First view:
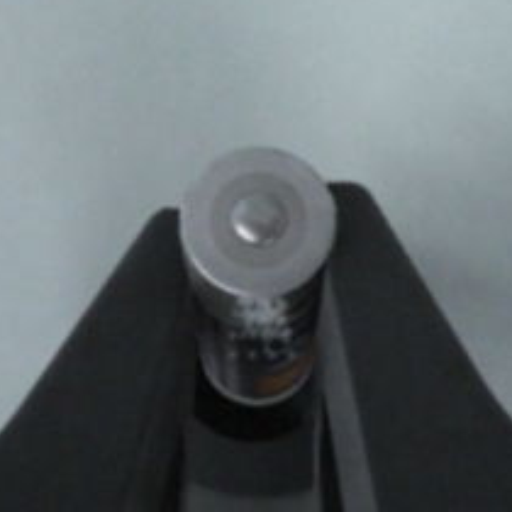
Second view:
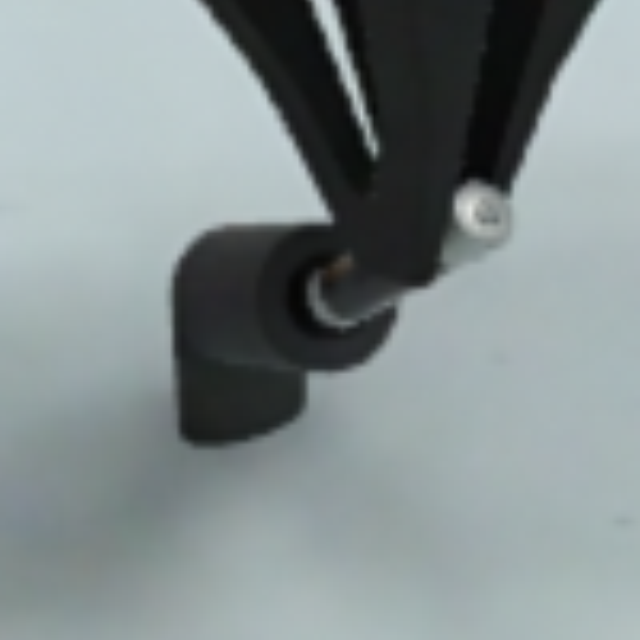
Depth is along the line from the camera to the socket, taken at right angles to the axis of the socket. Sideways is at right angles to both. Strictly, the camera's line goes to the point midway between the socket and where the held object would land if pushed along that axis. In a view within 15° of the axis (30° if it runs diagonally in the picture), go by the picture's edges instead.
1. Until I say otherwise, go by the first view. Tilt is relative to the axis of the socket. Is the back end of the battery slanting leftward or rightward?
It slants leftward.

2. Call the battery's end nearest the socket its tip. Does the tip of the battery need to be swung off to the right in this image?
No.

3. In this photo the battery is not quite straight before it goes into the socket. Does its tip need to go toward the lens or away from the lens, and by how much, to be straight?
Toward the lens, 19°
